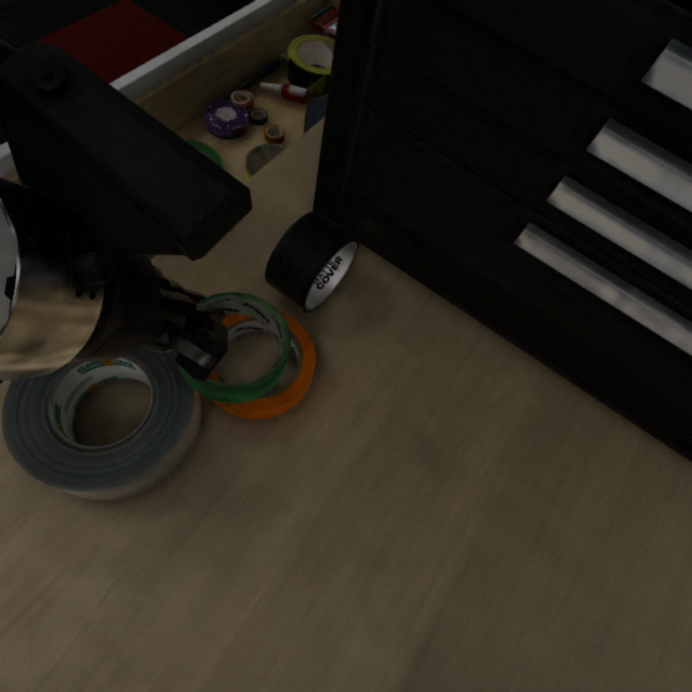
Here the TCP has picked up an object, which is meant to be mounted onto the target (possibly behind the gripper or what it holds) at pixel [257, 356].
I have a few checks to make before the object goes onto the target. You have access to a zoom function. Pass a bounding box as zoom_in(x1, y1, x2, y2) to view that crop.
zoom_in(130, 270, 410, 550)
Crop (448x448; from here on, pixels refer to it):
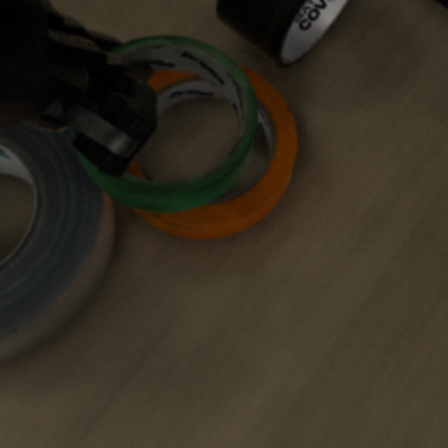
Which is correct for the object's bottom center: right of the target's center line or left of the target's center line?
Left
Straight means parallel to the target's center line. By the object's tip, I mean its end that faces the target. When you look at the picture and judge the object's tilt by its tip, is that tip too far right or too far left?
The tip is too far left.
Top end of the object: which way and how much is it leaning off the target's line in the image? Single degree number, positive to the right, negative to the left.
3°
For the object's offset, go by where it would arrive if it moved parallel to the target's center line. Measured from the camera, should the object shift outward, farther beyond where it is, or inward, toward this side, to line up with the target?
Outward
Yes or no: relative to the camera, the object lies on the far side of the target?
No
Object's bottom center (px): (167, 132)
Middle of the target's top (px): (204, 137)
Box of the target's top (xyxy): [108, 57, 297, 227]
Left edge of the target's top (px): (107, 145)
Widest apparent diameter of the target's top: 189 px
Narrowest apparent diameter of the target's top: 169 px
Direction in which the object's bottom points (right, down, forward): [-0.21, 0.45, 0.87]
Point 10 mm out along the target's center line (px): (204, 130)
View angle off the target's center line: 24°
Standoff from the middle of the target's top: 33.3 mm
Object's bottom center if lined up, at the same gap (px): (204, 112)
